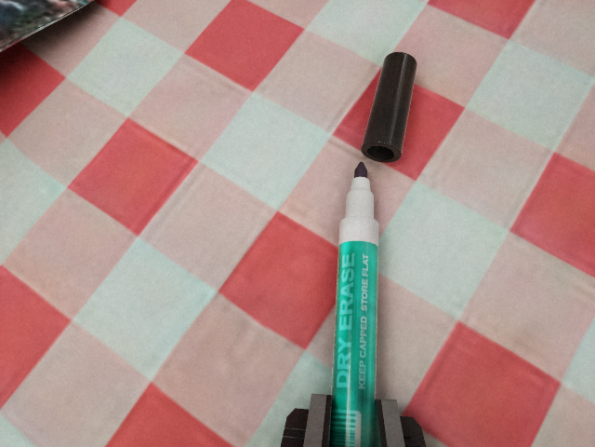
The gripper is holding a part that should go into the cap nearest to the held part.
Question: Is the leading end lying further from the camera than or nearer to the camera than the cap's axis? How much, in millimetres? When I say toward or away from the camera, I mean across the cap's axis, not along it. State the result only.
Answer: 1 mm further
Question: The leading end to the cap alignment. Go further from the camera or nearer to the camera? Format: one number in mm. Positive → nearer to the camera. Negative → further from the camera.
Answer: +1
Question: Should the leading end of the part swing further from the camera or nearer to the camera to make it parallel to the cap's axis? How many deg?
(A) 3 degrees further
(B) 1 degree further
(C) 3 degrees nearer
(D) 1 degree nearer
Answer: C
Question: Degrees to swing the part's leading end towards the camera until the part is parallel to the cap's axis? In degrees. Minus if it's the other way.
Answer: +3
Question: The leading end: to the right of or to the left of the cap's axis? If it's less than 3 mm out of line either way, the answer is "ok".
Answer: Left
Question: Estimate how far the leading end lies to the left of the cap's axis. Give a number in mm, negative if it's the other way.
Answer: +7
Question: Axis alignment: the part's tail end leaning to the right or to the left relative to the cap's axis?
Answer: Right
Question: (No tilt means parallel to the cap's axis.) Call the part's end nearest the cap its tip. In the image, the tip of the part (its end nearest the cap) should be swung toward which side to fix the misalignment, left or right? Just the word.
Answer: right
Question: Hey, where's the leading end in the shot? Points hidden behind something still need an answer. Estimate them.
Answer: (361, 162)
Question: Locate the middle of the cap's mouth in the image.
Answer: (380, 153)
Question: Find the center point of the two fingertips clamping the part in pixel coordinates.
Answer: (352, 434)
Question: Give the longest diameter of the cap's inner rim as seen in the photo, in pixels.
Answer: 27
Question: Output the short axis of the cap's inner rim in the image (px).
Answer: 13
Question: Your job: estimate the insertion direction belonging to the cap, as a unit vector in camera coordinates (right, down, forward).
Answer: [0.24, -0.92, 0.31]
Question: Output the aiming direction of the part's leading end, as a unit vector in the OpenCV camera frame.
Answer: [0.08, -0.92, 0.38]
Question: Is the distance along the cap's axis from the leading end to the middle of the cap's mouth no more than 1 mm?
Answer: No
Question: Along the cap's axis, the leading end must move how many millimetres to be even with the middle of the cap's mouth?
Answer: 5 mm
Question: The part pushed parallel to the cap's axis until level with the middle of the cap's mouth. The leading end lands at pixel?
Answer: (364, 150)
